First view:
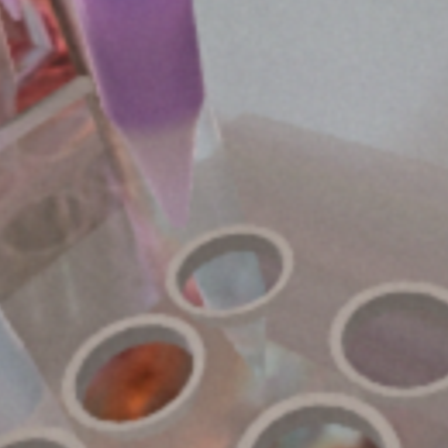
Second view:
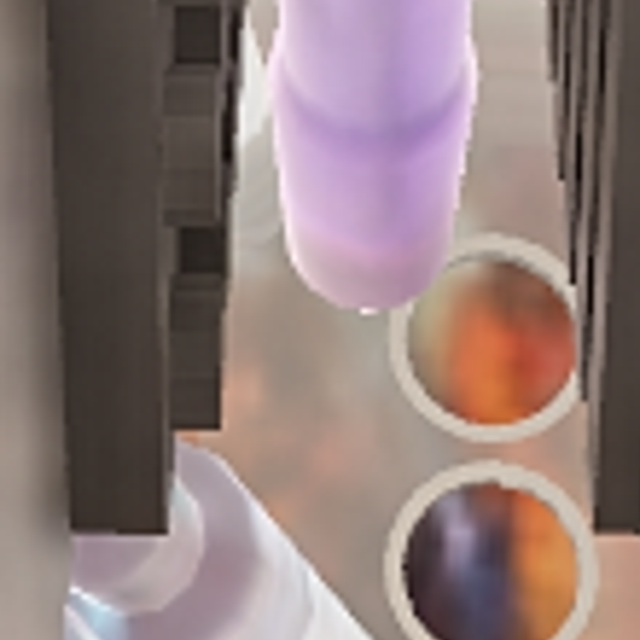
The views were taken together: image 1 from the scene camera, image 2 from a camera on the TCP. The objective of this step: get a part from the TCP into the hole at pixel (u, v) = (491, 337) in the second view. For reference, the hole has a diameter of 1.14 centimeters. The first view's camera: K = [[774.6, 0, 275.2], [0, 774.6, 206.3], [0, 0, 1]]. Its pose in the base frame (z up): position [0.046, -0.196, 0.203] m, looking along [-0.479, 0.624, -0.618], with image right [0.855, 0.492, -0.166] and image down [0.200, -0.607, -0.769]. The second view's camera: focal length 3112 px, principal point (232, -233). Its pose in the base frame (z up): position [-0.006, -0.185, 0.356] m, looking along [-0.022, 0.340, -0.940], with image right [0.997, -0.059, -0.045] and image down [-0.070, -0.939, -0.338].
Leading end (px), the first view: (180, 229)
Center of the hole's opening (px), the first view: (229, 267)
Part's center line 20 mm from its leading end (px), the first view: (146, 63)
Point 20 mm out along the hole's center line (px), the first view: (184, 106)
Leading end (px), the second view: (367, 303)
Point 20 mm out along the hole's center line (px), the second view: (502, 282)
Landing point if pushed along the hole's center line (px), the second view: (367, 305)
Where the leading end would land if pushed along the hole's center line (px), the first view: (182, 235)
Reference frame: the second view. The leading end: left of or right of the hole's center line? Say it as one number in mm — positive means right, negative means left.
-8
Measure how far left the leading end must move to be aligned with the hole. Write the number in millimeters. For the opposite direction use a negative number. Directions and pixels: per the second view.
-8
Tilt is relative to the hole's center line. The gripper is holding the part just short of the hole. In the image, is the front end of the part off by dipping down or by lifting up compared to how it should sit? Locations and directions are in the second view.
down
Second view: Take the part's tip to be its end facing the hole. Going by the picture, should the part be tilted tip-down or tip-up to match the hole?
tip-up
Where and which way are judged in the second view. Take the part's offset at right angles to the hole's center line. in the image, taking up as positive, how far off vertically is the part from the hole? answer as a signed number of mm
+2 mm
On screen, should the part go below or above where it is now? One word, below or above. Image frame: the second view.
below
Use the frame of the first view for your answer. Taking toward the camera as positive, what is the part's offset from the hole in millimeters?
-8 mm
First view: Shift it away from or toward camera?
Toward
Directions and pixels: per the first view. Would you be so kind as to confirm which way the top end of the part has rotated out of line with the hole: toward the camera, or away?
Away
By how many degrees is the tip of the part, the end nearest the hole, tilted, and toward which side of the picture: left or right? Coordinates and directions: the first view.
5° to the left
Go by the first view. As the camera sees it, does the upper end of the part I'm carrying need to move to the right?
No
